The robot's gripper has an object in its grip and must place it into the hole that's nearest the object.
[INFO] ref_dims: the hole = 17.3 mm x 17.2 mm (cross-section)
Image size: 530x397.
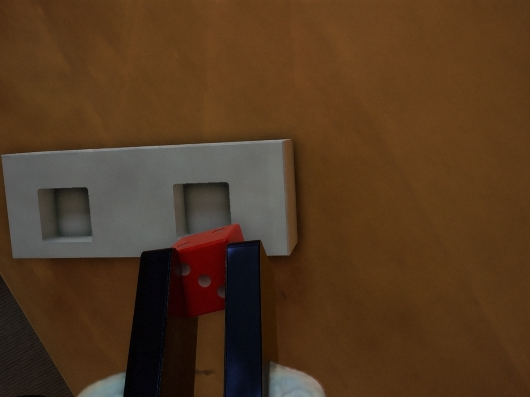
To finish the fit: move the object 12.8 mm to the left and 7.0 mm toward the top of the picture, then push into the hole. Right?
No. Tilt the object's tail end 3° to the left and 3° toward the top of the picture, pivoting on its leading end. Twist it 13° clockwise, as seen from its tail end. Then make that move, and guide it straight in.
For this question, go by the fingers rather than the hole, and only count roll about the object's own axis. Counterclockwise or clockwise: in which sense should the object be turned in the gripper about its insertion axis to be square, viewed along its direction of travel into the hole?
Clockwise
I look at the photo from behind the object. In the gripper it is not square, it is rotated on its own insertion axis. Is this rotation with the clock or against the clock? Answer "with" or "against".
against
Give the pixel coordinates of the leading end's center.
(218, 259)
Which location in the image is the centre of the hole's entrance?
(202, 211)
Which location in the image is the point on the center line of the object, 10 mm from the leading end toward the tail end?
(209, 272)
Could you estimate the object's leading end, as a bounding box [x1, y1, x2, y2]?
[179, 221, 257, 296]
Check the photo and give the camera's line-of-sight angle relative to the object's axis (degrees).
21
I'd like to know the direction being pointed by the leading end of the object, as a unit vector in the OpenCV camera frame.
[0.13, -0.18, 0.98]
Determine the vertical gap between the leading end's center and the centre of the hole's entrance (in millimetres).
29.1
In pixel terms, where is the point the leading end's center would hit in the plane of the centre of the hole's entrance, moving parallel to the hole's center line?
(244, 236)
